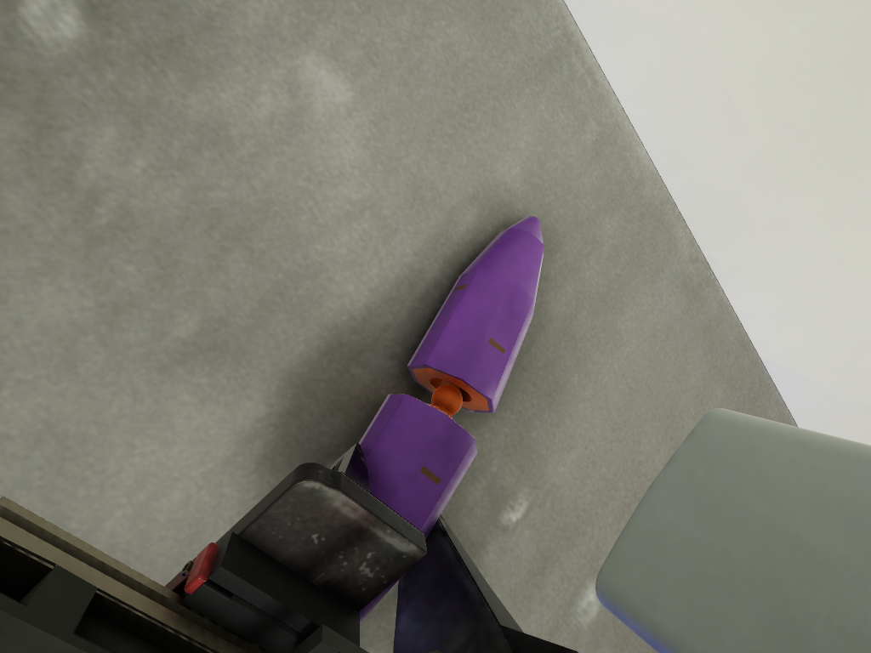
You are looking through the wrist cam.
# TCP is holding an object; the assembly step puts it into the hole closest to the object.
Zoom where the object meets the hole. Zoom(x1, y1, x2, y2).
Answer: zoom(360, 320, 520, 480)
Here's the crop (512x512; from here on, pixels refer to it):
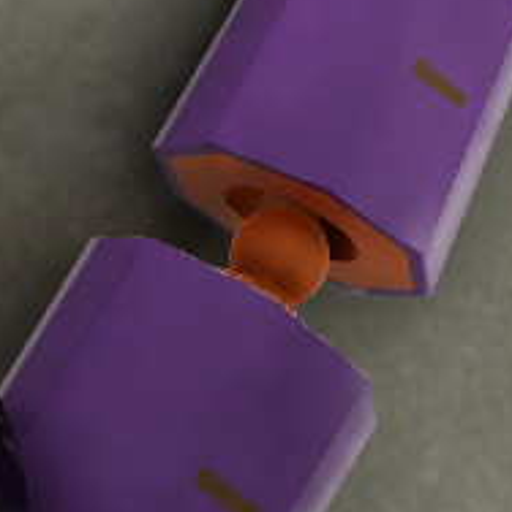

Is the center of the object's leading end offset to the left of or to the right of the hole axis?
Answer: Right

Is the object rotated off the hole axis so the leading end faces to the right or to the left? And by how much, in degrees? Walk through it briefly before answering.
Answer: Leading end at [303, 216]
30 mm back along its center line: [162, 449]
If it were straight, that would be at [181, 462]
The difference has a component of 23.4 px to the left
At about 9.59 px/mm, that's 23.4 / 9.59 = 2.4 mm
Its rear end leans asin(2.4 / 30) = 5° that way, so its leading end points to the right
Final answer: Right, 5°

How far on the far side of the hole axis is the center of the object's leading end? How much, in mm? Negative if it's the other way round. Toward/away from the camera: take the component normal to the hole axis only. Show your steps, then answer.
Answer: Leading end at [303, 216], hole at [291, 223]
Gap along the axis ≈ 0.6 mm
Pushed straight in, it lands at [305, 212]
Its miss has a component of 16.7 px nearer to the camera
Scale that way ≈ 2.42 px/mm
Offset = 16.7 / 2.42 = 6.9 mm
Final answer: -6.9

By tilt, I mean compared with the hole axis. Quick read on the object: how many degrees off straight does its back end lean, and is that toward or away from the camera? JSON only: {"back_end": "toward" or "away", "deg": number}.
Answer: {"back_end": "toward", "deg": 3}

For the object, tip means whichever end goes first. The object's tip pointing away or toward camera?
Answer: away
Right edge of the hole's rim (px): [356, 256]
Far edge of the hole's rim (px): [283, 240]
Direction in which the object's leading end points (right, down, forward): [0.51, -0.77, 0.40]
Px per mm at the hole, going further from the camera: 2.3
